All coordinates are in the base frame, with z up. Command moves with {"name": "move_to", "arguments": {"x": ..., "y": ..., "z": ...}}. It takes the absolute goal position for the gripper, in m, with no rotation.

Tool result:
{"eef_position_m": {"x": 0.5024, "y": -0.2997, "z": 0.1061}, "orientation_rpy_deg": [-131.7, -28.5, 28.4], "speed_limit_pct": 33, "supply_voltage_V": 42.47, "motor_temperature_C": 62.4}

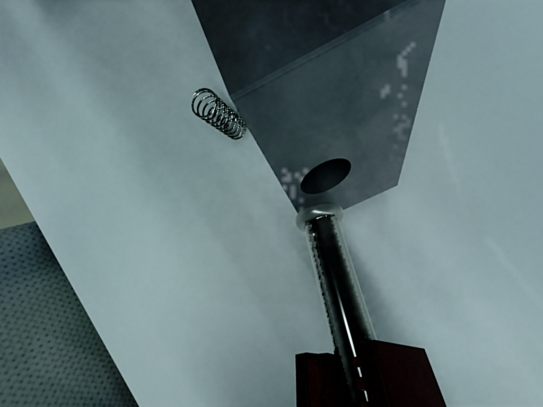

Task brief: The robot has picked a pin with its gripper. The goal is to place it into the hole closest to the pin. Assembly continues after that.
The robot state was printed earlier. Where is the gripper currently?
{"x": 0.5024, "y": -0.2997, "z": 0.1061}
